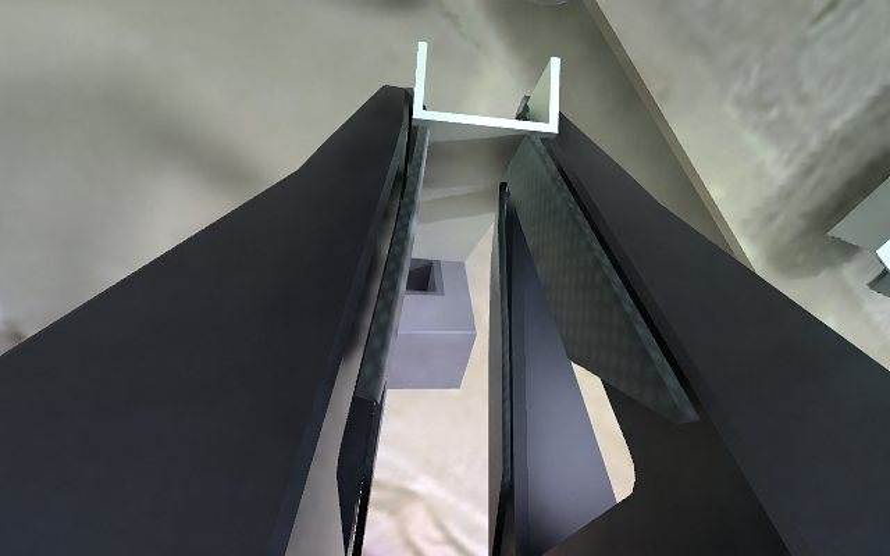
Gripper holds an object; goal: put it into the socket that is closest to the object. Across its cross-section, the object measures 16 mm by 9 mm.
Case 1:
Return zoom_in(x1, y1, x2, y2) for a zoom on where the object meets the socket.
zoom_in(240, 0, 680, 440)
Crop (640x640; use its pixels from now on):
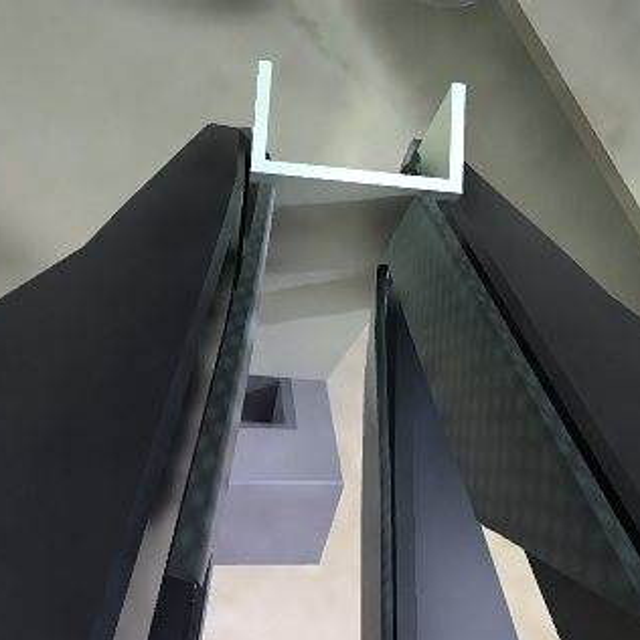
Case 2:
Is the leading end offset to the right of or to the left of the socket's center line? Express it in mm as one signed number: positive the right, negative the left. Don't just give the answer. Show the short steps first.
Leading end at (280, 350), socket at (233, 399)
Gap along the axis ≈ 19.2 mm
Pushed straight in, it lands at (266, 425)
Its miss has a component of 36.8 px to the right
Scale that way ≈ 5.37 px/mm
Offset = 36.8 / 5.37 = 6.9 mm
Final answer: 6.9
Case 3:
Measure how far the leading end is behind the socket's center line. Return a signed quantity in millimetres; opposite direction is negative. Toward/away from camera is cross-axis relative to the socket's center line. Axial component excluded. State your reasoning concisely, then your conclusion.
Leading end at (280, 350), socket at (233, 399)
Gap along the axis ≈ 19.2 mm
Pushed straight in, it lands at (266, 425)
Its miss has a component of 20.9 px toward the viewer
Scale that way ≈ 3.96 px/mm
Offset = 20.9 / 3.96 = 5.3 mm
Final answer: -5.3
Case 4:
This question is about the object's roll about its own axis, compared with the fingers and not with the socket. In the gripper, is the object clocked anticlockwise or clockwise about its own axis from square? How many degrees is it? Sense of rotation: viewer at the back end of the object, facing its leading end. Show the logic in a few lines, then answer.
Across its leading end, its midline runs from (232, 346) to (327, 354)
Square in the fingers, that would run from (232, 345) to (327, 355)
So it's rolled about 2° anticlockwise
Final answer: 2 deg anticlockwise
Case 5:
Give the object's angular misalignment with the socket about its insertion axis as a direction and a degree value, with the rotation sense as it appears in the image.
clockwise 5 deg
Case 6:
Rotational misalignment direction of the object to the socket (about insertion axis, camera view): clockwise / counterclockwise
clockwise
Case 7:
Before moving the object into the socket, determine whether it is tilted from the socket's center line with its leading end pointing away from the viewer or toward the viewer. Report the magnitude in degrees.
33 deg away
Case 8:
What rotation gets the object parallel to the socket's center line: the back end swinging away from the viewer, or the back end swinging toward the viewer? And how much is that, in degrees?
33 deg away
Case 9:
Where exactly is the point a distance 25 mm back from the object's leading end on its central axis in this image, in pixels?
(295, 309)
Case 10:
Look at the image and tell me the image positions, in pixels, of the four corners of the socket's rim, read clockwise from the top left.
(183, 375), (280, 378), (285, 423), (183, 421)
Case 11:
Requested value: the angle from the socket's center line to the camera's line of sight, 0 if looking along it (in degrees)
43
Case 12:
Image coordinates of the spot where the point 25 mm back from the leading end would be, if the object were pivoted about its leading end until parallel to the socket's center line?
(303, 226)
